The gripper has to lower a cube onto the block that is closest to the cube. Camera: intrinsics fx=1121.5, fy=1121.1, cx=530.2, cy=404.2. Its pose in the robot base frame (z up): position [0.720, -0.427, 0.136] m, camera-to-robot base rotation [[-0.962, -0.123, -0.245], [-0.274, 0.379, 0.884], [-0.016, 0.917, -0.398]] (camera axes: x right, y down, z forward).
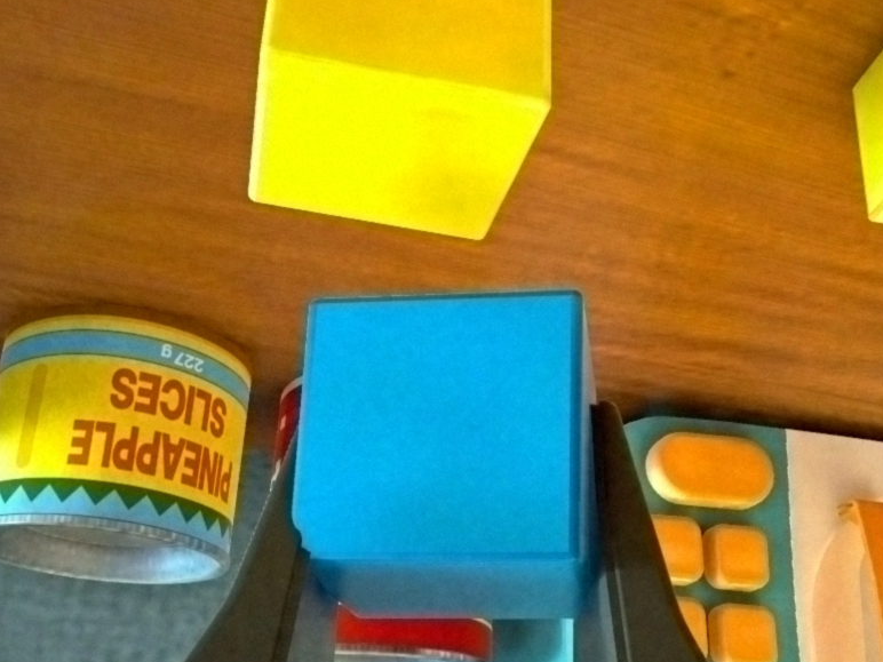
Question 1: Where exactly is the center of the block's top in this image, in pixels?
(388, 159)
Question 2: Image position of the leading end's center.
(464, 346)
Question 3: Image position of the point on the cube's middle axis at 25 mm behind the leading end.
(454, 554)
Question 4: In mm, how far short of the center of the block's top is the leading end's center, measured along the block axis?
18 mm
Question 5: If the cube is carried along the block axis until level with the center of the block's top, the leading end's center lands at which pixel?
(470, 212)
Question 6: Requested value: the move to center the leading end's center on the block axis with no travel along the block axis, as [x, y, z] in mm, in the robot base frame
[11.5, -8.0, 0.0]
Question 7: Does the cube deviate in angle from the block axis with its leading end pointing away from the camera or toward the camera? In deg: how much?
Toward, 1.8°
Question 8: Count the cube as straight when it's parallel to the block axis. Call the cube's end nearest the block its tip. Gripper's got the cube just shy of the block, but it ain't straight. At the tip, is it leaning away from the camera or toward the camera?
Toward
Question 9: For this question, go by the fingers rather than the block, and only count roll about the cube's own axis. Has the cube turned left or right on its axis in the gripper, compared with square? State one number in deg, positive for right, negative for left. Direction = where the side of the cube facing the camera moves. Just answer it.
-10.0
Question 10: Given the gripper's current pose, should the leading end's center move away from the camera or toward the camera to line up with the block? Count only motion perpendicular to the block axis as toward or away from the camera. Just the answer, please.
Toward
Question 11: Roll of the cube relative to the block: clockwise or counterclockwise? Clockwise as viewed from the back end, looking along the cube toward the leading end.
Counterclockwise
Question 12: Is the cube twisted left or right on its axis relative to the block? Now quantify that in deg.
Left, 21.9°
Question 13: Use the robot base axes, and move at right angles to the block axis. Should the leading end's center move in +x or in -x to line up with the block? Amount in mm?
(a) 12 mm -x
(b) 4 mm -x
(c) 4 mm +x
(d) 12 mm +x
d
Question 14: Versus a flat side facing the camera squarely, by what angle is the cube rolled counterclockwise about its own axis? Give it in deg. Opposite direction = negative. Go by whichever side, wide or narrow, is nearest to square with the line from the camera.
10.4
